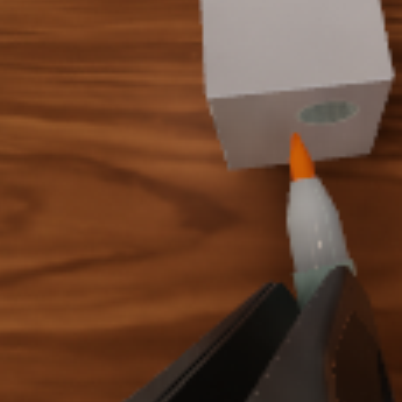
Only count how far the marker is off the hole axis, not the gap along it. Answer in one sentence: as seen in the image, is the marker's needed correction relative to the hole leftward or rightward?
Its needed correction is rightward.

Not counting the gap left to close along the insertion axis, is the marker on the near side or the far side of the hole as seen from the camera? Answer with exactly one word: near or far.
near

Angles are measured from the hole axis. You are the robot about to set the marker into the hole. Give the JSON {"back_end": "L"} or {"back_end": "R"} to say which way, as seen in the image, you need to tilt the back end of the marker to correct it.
{"back_end": "L"}

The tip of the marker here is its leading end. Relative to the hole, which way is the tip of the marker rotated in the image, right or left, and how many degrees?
Left, 5 degrees

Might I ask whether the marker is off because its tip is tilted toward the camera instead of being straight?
Yes

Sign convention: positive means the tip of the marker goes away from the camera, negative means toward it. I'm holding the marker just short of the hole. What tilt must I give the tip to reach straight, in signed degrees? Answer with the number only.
14

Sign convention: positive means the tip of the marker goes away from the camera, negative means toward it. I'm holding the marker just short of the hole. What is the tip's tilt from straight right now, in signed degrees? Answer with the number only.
-14
